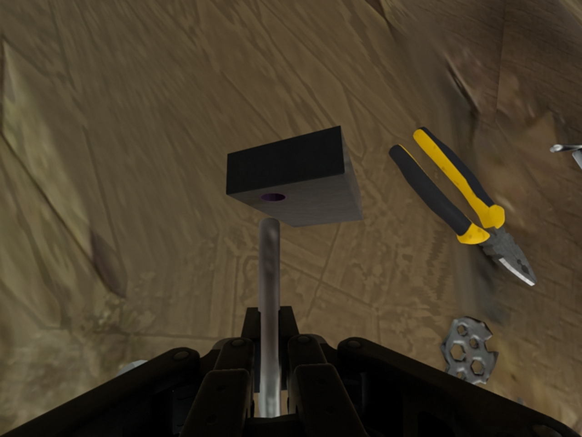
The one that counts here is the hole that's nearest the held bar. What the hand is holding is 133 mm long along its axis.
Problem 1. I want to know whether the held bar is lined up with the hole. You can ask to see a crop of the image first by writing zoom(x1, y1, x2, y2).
zoom(190, 160, 330, 300)
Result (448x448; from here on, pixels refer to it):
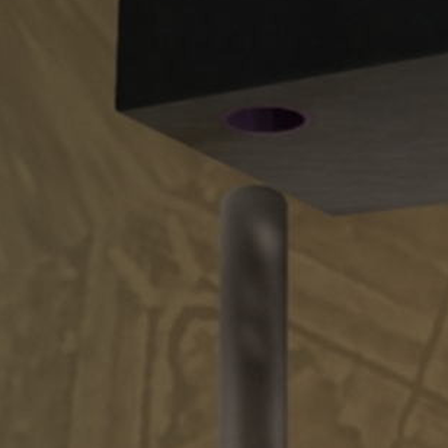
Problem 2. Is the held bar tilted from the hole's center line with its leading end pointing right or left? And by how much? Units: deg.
0°
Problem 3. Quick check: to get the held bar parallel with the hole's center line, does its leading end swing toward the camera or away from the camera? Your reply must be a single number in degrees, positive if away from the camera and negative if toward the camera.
7
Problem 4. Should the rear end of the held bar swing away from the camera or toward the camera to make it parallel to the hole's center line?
toward
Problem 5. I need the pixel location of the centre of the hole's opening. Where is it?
(266, 120)
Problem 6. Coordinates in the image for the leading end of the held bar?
(253, 184)
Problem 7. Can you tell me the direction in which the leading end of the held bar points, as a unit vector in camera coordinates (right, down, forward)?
[-0.02, -0.99, 0.12]
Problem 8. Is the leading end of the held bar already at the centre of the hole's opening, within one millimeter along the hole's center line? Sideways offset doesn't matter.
no
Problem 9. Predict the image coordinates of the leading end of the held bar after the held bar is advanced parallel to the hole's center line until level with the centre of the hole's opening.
(252, 125)
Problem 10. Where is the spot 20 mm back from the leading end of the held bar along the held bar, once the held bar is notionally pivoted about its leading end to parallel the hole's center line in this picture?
(254, 296)
